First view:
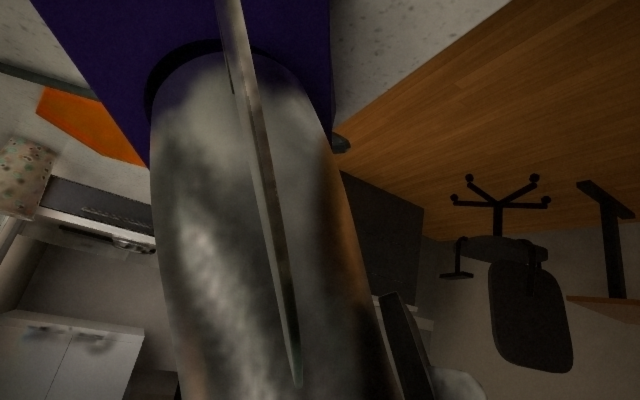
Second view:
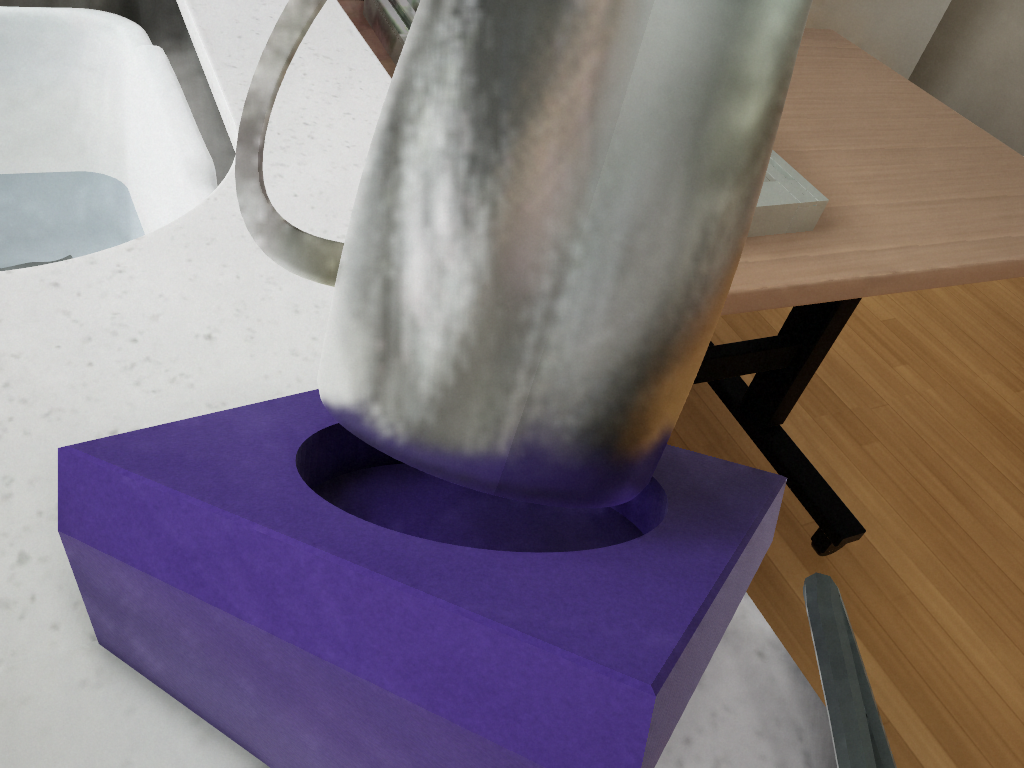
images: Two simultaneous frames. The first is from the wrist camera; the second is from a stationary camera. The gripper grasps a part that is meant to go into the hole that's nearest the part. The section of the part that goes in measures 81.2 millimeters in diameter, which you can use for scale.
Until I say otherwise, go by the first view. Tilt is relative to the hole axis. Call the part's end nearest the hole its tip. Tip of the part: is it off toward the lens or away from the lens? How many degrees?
Toward the lens, 8°

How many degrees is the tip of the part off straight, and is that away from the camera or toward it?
8°, toward the camera

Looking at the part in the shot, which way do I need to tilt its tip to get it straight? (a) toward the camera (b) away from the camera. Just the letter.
b

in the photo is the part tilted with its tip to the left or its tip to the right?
left

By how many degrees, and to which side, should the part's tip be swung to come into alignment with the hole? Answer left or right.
6 degrees, right

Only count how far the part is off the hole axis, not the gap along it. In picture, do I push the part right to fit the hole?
No

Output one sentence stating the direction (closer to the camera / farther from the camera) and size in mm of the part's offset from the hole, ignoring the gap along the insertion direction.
The part is 5 mm closer to the camera.

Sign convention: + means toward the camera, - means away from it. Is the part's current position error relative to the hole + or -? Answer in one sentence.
The error is +.
